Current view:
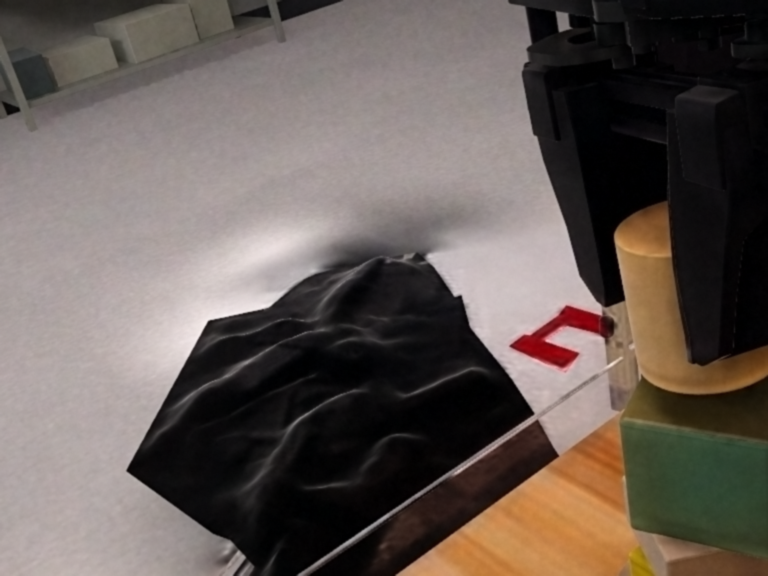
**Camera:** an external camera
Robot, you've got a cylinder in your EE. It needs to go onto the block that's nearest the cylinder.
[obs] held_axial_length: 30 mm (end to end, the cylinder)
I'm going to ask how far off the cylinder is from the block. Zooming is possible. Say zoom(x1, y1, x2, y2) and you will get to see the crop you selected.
zoom(508, 270, 768, 530)
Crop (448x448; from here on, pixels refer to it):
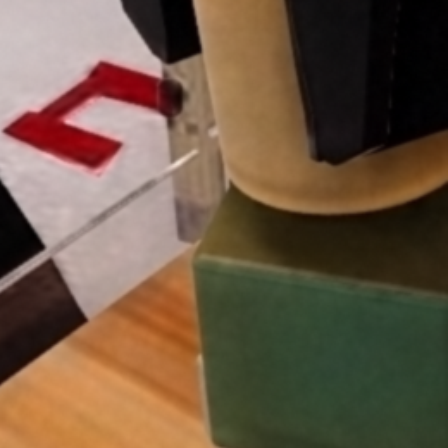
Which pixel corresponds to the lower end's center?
[344, 151]
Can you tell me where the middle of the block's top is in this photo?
[344, 211]
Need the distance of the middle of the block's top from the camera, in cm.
20.1 cm
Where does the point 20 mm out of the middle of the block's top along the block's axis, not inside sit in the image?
[337, 70]
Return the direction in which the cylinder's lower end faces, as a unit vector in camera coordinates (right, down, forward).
[0.27, 0.88, 0.38]
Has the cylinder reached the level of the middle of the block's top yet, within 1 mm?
no
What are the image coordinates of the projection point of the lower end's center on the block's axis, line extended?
[341, 152]
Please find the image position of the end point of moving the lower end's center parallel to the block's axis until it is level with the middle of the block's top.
[347, 210]
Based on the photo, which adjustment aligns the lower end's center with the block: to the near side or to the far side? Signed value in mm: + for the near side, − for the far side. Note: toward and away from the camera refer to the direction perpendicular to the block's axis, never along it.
0
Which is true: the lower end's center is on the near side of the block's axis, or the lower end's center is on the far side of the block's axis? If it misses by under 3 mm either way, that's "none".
none
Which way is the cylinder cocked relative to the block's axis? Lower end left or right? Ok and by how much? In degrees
right, 5 deg
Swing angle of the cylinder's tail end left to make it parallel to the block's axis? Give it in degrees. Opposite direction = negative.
-5
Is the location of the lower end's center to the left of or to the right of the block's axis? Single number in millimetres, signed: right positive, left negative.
0
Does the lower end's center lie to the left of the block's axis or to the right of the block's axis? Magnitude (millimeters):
0 mm
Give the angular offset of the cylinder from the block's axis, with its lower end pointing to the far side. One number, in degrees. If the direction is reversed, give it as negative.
-3
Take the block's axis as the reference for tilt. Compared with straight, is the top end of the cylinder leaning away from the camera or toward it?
Away
